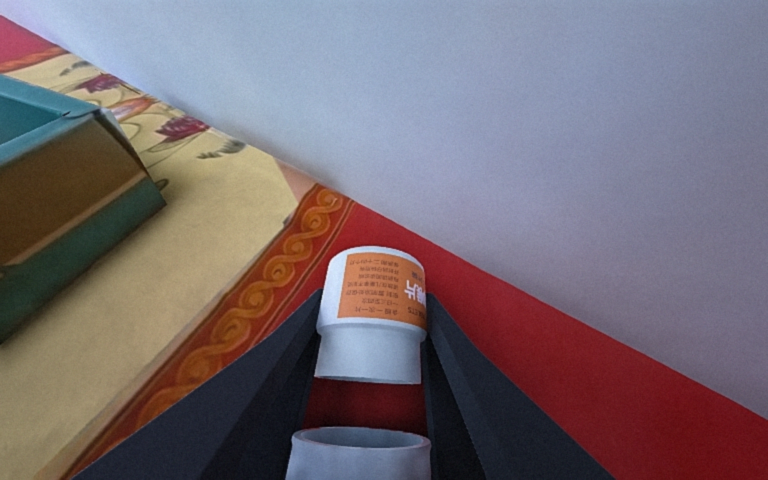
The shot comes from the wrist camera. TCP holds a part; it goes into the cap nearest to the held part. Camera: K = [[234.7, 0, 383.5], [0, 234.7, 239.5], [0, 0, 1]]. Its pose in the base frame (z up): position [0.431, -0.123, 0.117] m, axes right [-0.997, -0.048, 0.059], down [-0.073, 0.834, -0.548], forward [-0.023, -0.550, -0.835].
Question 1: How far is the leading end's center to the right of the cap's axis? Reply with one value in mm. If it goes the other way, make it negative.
0
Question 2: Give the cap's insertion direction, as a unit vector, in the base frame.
[0.00, 1.00, 0.00]
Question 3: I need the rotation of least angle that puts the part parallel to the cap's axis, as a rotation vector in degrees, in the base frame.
[0, 0, 0]
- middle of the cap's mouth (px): (362, 435)
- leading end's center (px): (367, 380)
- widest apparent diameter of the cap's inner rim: 123 px
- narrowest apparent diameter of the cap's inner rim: 19 px
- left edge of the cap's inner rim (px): (301, 432)
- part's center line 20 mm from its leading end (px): (372, 320)
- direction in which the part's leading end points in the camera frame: [-0.05, 0.84, -0.55]
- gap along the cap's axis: 15 mm
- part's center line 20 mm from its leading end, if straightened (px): (372, 320)
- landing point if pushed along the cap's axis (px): (363, 436)
